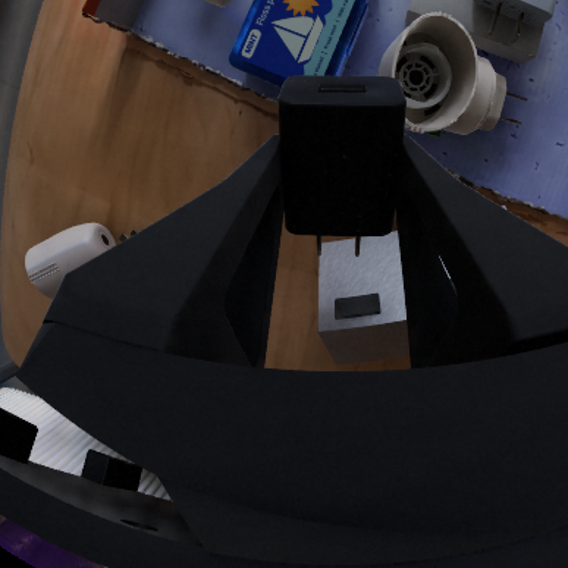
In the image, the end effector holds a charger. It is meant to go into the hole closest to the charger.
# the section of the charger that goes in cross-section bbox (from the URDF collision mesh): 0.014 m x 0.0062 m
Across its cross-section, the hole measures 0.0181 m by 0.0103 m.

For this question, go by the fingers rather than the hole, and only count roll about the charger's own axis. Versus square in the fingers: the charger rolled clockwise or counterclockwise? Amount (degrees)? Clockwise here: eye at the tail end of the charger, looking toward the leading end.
1 degree clockwise
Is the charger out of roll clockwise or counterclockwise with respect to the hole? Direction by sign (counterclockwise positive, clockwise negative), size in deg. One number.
-2
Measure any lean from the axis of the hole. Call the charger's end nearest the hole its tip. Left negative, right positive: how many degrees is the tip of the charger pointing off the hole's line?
-14°
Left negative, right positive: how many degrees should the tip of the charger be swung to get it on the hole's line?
14°
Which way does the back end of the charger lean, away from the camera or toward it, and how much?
Away from the camera, 3 degrees.
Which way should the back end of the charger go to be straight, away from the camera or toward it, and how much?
Toward the camera, 3 degrees.
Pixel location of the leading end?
(338, 250)
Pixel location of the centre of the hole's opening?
(357, 306)
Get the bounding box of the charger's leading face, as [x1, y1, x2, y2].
[316, 243, 359, 257]
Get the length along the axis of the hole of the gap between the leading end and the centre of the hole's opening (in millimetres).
37
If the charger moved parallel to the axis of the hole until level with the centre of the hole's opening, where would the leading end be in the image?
(356, 303)
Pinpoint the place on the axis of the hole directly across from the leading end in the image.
(338, 254)
